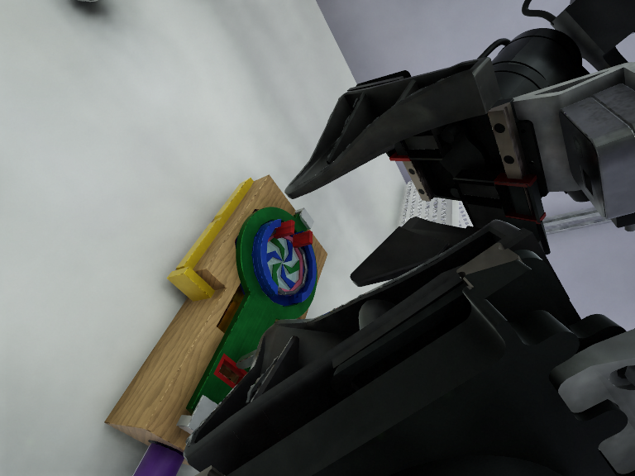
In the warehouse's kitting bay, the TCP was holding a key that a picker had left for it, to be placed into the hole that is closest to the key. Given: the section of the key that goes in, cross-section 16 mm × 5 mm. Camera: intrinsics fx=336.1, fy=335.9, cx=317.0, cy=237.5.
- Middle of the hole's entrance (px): (232, 374)
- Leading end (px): (244, 372)
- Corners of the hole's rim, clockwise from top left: (224, 360), (244, 376), (239, 387), (219, 371)
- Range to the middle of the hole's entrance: 20.7 cm
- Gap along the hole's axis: 7 mm
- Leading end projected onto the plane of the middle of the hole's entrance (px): (236, 372)

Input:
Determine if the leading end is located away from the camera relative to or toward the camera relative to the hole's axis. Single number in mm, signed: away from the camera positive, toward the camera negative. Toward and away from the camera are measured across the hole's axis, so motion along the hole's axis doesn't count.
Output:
2

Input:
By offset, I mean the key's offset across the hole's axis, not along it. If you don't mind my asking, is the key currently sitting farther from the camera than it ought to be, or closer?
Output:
farther

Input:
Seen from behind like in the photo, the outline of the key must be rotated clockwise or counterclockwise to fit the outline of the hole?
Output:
counterclockwise
